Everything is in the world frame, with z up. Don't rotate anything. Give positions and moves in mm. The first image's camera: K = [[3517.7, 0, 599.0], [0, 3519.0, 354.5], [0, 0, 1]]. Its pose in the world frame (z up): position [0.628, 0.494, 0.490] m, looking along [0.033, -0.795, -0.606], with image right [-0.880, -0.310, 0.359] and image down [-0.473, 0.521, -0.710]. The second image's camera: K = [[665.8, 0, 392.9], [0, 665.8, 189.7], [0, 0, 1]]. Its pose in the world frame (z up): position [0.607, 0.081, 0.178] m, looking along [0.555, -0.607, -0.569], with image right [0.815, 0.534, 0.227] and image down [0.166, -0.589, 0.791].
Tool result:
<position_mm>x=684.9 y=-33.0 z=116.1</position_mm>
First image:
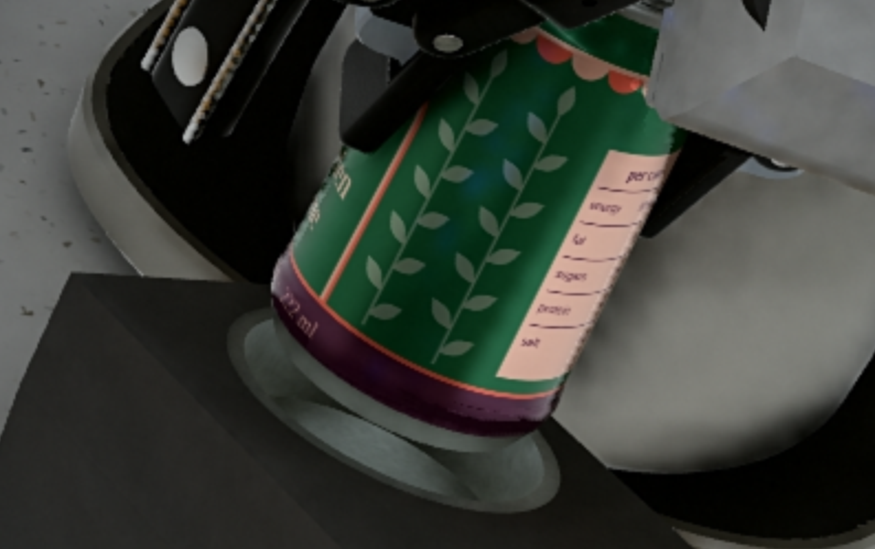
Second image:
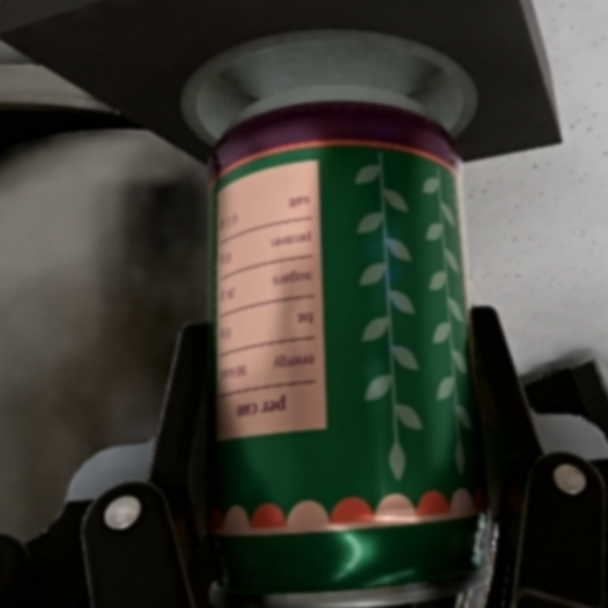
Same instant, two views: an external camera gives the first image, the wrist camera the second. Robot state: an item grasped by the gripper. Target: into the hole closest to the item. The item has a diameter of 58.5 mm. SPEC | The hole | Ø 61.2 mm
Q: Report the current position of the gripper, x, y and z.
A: x=684.9 y=-33.0 z=116.1

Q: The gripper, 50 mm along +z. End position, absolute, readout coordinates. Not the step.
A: x=684.9 y=-33.0 z=166.1
